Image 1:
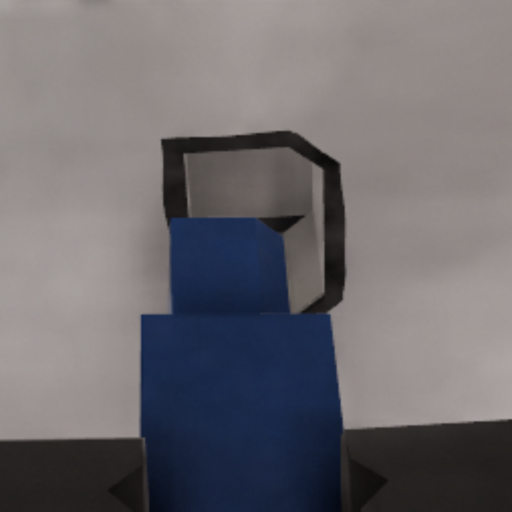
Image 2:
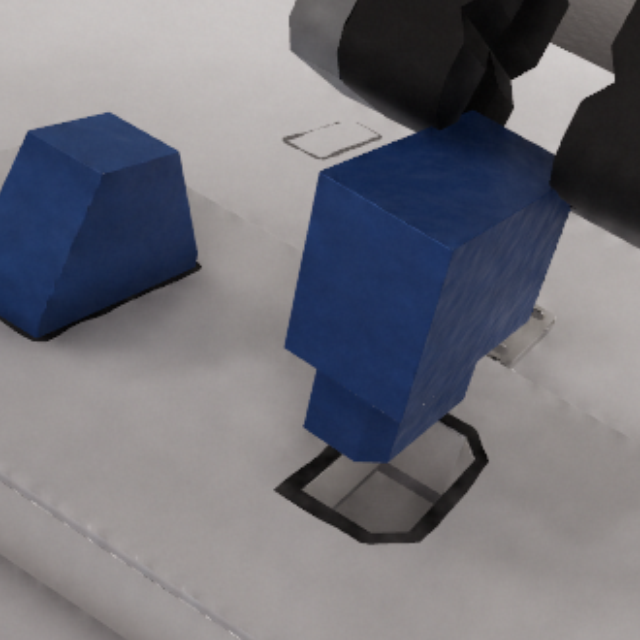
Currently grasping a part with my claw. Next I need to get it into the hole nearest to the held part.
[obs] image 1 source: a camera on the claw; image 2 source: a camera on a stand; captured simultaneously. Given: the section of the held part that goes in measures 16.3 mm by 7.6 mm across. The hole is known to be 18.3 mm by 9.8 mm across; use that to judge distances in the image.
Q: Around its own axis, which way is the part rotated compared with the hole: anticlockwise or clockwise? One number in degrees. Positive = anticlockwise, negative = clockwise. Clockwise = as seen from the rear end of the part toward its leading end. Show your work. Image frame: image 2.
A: Across its leading end, its midline runs from [360, 386] to [427, 429]
Matched to the hole, that would run from [359, 387] to [429, 428]
So it's rolled about 4° clockwise
So: -4

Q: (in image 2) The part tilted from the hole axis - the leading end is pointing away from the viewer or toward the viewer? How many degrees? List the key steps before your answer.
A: Leading end at [394, 407]
20 mm back along its center line: [448, 222]
If it were straight, that would be at [460, 219]
The difference has a component of 7.2 px toward the viewer
At about 5.41 px/mm, that's 7.2 / 5.41 = 1.3 mm
Its rear end leans asin(1.3 / 20) = 4° that way, so its leading end points away from the viewer
So: Away, 4 deg

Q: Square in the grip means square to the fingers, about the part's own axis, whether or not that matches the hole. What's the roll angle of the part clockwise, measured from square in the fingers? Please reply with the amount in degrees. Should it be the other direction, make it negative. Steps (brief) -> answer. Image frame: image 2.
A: Across its leading end, its midline runs from [360, 386] to [427, 429]
Square in the fingers, that would run from [359, 387] to [429, 428]
So it's rolled about 3° clockwise
So: 3

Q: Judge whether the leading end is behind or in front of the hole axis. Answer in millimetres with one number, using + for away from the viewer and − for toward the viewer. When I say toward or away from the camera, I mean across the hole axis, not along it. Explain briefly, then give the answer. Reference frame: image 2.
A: Image 2: leading end at [394, 407], hole at [401, 465]
Image 1: leading end at [223, 291], hole at [257, 239]
Let g be the gap along the axis, d the offset away from image 2's camera, and s the offset to the right in image 2
s ≈ -2.4 mm
In image 2 it looks 4.7 mm out along the axis: 0.77 g + 0.64 d + 0.01 s = 4.7
In image 1 it looks 3.2 mm out along the axis: 0.76 g - 0.63 d - 0.19 s = 3.2
Solving: g = 4.9 mm, d = 1.5 mm
So: 1.5

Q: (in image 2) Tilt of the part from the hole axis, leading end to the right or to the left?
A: Right

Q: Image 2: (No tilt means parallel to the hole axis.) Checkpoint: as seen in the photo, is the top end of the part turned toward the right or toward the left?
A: left

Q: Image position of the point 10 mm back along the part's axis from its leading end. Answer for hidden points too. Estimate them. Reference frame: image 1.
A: [230, 428]

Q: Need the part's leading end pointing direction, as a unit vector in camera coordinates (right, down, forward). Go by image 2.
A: [-0.30, 0.77, 0.56]

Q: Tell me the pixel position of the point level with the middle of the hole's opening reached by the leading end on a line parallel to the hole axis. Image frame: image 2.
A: [380, 447]

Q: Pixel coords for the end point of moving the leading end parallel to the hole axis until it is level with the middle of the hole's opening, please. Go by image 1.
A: [219, 236]
